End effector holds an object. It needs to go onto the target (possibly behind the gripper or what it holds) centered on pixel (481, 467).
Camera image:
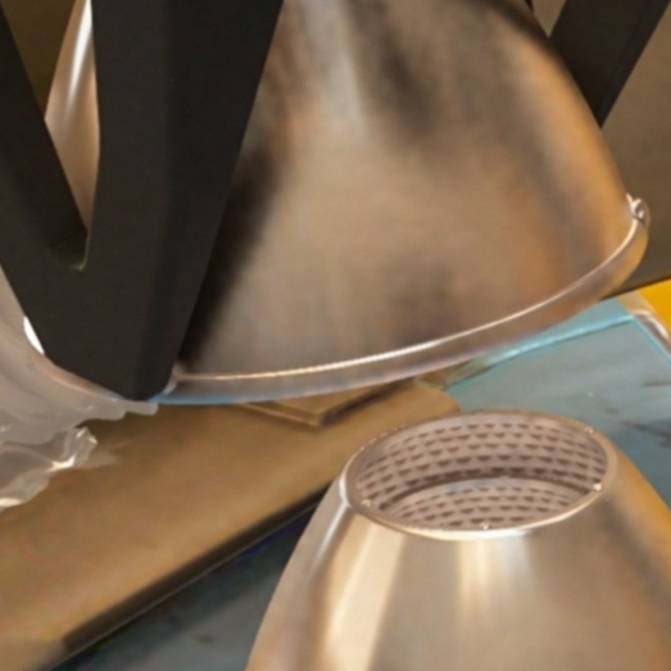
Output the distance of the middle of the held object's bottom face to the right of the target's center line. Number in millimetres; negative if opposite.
-14.3
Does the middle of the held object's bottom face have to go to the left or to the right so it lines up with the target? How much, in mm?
14.3 mm right
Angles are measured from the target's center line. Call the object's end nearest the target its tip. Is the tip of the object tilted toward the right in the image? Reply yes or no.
yes
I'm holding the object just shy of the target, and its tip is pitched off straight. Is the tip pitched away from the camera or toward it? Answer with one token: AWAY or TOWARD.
TOWARD
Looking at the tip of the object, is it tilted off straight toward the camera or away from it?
Toward
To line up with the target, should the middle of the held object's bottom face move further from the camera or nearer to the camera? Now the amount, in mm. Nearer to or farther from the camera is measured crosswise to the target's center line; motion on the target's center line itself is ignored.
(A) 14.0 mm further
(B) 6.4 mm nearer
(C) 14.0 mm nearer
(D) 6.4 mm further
C
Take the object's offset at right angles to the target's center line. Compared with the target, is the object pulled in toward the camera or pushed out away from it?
Pushed out
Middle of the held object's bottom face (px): [338, 281]
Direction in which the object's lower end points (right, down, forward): [0.14, 0.89, 0.44]
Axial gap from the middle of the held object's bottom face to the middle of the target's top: 18.2 mm
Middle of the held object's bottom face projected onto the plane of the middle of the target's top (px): [353, 426]
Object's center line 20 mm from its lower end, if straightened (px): [320, 112]
